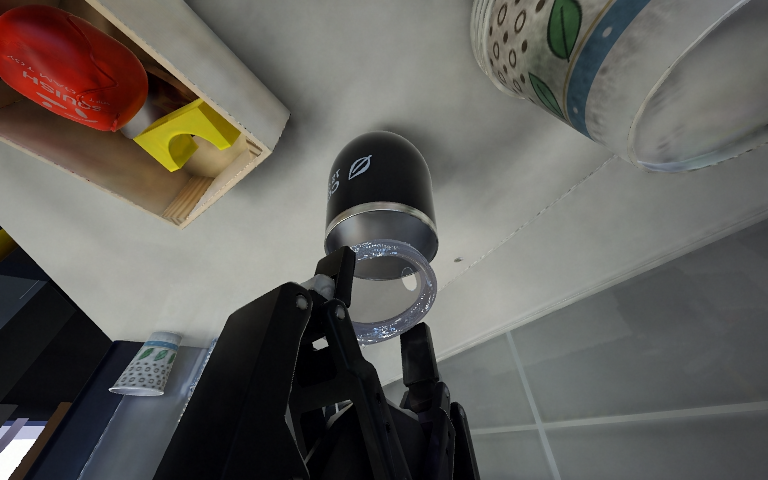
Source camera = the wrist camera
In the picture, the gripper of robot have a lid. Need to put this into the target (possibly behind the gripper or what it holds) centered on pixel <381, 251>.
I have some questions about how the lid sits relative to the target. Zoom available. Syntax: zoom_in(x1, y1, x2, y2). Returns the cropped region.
zoom_in(310, 120, 560, 370)
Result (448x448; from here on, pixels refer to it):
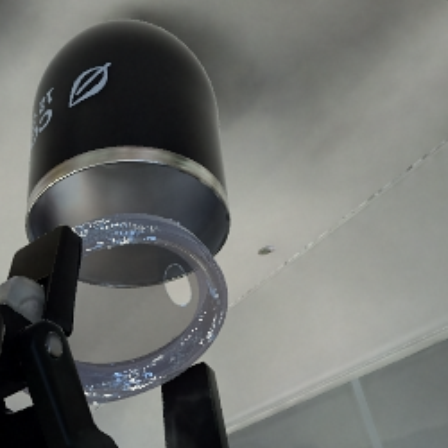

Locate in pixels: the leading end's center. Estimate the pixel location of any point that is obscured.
(118, 295)

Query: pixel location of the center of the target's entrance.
(128, 235)

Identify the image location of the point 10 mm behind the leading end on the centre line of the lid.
(123, 313)

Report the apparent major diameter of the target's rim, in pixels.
198

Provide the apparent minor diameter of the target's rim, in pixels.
122

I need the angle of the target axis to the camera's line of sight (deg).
52.1

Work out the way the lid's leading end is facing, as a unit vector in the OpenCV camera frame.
[-0.22, -0.49, 0.84]

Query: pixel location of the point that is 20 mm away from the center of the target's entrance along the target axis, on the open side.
(129, 278)

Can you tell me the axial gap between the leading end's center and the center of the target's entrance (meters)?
0.0205

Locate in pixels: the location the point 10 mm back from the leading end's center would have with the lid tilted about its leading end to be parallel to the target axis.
(118, 320)

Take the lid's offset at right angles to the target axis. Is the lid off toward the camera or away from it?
away

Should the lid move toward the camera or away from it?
toward

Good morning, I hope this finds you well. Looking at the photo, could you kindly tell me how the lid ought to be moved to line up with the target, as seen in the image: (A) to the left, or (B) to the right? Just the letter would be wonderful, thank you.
B

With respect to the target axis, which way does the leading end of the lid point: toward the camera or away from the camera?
Away

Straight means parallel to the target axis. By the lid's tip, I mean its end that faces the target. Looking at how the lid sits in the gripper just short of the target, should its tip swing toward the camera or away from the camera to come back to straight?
Its tip should swing 19.1° toward the camera.

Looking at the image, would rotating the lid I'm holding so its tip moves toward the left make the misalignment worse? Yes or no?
Yes
